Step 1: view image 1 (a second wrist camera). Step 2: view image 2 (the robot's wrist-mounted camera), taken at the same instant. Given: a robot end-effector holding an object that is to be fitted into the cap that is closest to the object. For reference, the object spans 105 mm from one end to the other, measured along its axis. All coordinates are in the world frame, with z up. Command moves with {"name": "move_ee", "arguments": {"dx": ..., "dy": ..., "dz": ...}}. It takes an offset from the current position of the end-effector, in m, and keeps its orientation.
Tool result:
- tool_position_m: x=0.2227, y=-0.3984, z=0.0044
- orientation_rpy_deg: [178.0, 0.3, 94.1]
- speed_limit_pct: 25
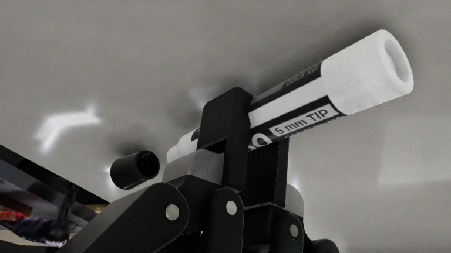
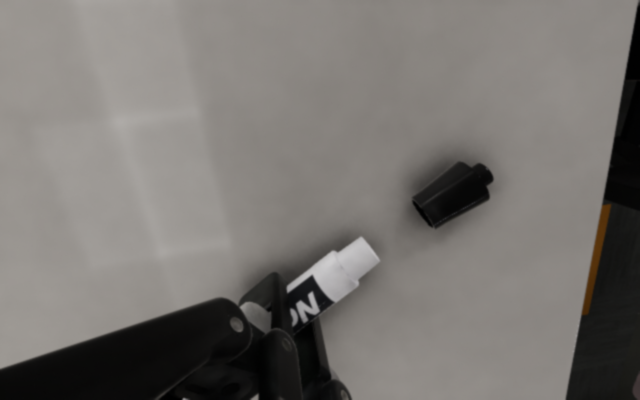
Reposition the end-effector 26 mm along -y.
{"name": "move_ee", "arguments": {"dx": 0.0000, "dy": -0.0260, "dz": 0.0000}}
